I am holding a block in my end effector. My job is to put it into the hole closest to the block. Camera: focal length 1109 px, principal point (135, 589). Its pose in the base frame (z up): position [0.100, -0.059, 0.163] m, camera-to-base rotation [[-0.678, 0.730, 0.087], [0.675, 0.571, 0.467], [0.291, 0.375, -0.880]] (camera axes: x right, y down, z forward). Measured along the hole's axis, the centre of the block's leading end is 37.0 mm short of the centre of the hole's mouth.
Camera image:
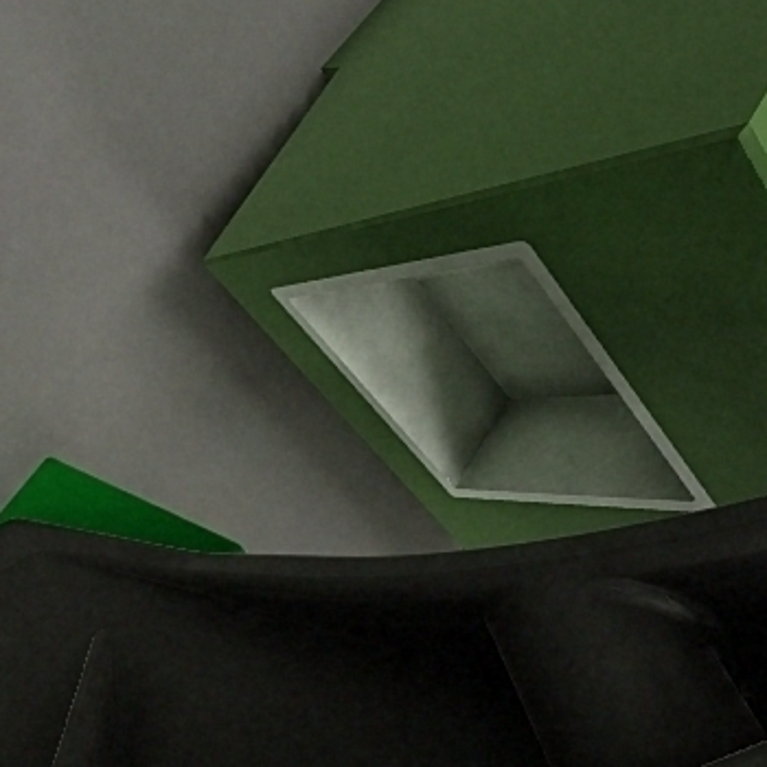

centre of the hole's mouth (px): (481, 395)
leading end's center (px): (220, 588)
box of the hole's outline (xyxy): [287, 257, 697, 501]
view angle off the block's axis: 80°
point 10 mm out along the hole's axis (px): (441, 459)
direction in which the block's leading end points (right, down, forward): [0.62, -0.77, 0.13]
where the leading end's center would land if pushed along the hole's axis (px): (372, 355)
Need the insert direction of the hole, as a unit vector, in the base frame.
[-0.95, 0.00, -0.32]
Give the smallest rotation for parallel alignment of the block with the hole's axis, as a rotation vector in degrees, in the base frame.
[-1, -6, 2]
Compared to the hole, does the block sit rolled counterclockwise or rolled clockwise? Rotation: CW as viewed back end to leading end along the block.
clockwise
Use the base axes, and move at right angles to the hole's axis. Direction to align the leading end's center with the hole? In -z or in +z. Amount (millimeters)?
+z, 11.9 mm
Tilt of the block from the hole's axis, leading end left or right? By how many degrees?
right, 5°
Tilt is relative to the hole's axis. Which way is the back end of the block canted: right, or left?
It's canted left.
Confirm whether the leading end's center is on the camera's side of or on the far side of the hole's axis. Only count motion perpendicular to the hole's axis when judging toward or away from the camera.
far side
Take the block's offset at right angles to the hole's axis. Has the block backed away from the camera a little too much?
Yes
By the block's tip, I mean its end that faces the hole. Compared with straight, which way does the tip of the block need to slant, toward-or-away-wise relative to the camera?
Away from the camera
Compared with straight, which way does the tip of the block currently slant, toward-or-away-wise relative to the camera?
Toward the camera
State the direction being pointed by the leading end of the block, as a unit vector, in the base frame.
[-0.97, 0.04, -0.23]
